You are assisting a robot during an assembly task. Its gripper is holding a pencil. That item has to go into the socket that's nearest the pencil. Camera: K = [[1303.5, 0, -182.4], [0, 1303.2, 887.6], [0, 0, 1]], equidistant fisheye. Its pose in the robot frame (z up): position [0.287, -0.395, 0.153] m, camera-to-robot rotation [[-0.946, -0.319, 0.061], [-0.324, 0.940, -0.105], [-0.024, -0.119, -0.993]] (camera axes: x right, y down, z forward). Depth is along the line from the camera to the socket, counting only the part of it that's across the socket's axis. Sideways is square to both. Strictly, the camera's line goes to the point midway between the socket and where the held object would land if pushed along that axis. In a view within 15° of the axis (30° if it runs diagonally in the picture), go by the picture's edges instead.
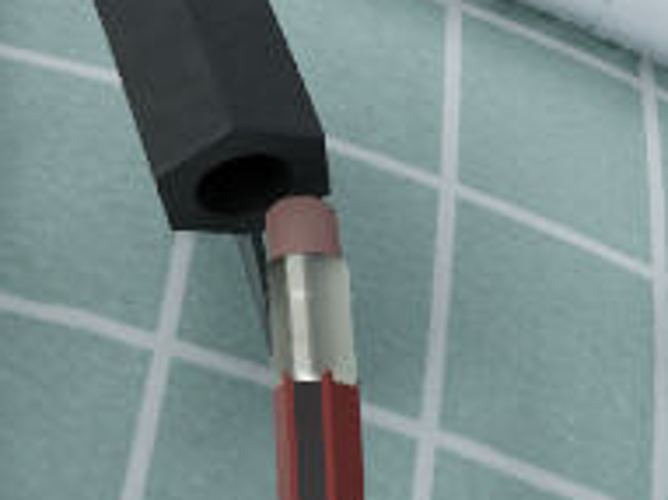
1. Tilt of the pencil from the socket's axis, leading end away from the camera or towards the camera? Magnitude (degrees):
9 degrees towards

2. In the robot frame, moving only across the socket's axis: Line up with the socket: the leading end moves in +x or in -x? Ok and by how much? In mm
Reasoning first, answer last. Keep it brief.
Move right ≈ -4.3 mm, along [-0.80, -0.40, 0.46]
Move away from the camera ≈ -0.5 mm, along [-0.41, -0.20, -0.89]
x: -4.3 × -0.8 + -0.5 × -0.41 = 3.6 mm
=> 3.6 mm +x

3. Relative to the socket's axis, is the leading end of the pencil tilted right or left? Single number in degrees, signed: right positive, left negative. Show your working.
Leading end at [300, 207]
20 mm back along its center line: [316, 412]
If it were straight, that would be at [361, 394]
The difference has a component of 48.2 px left
At about 11.07 px/mm, that's 48.2 / 11.07 = 4.4 mm
Its back end leans asin(4.4 / 20) = 13° that way, so its leading end points right
=> 13

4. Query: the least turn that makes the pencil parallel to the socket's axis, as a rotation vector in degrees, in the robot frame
[12, 6, 7]

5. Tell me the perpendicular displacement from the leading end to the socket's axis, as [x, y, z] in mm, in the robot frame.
[3.6, 1.8, -1.5]

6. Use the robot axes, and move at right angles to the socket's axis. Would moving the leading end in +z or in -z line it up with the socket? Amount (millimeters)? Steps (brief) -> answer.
Move right ≈ -4.3 mm, along [-0.80, -0.40, 0.46]
Move away from the camera ≈ -0.5 mm, along [-0.41, -0.20, -0.89]
z: -4.3 × 0.46 + -0.5 × -0.89 = -1.5 mm
=> 1.5 mm -z
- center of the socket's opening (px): [246, 185]
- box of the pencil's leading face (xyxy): [264, 193, 337, 220]
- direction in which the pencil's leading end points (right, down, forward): [-0.01, -0.99, -0.12]
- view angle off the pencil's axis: 67 degrees
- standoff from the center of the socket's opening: 3.6 mm
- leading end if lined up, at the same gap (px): [256, 216]
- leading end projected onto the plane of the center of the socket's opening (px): [290, 176]
